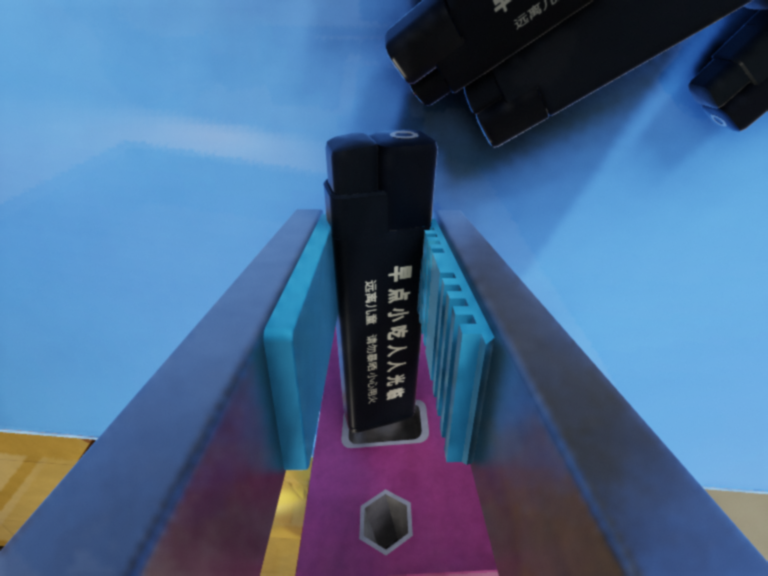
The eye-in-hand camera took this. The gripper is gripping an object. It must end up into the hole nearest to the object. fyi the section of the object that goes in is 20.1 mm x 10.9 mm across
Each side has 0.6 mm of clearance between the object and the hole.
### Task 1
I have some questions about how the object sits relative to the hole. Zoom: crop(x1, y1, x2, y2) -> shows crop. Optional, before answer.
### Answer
crop(210, 170, 550, 510)
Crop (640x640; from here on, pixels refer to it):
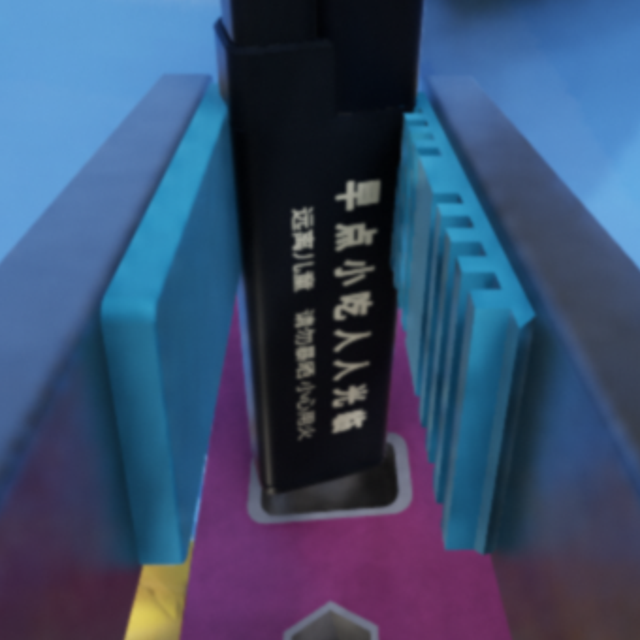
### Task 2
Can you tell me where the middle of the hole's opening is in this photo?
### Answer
(328,475)
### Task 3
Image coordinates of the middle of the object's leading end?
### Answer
(317,455)
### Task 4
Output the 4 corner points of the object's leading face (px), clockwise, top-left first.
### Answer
(248,443), (366,414), (389,468), (263,501)
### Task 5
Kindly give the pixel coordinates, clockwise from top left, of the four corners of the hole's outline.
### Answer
(264,448), (393,437), (400,506), (259,517)
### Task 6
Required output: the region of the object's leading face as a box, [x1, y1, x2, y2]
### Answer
[248, 414, 389, 501]
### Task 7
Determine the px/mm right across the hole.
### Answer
6.4
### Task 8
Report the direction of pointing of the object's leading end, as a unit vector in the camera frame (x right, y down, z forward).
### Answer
[-0.01, 0.81, 0.58]
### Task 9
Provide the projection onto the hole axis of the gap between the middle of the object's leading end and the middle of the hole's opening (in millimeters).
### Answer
1.5 mm
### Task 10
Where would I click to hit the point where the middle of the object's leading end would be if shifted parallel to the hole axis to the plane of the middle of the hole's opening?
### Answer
(319,461)
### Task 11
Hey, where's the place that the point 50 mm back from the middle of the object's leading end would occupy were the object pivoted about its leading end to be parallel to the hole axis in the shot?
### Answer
(259,199)
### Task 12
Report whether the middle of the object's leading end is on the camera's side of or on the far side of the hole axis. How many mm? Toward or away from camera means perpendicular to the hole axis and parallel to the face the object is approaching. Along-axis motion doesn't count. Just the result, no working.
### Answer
Far side, 3.0 mm
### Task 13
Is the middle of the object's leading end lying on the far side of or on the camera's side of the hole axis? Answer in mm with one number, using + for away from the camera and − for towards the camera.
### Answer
3.0
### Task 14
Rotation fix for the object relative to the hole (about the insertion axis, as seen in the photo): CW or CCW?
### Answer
CW
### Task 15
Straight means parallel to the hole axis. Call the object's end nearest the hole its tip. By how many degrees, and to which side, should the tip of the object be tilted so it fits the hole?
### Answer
8° to the right
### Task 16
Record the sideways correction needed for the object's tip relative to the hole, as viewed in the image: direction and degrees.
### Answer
Right, 8°
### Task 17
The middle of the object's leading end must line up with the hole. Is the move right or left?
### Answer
Right
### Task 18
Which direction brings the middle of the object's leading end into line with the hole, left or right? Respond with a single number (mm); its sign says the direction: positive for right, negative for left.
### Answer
1.0
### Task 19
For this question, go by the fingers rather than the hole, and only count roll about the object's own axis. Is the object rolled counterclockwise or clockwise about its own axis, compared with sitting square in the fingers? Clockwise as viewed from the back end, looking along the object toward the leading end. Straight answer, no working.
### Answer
Counterclockwise
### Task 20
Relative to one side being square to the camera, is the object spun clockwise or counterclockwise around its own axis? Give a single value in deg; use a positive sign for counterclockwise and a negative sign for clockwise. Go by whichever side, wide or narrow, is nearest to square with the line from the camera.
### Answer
16
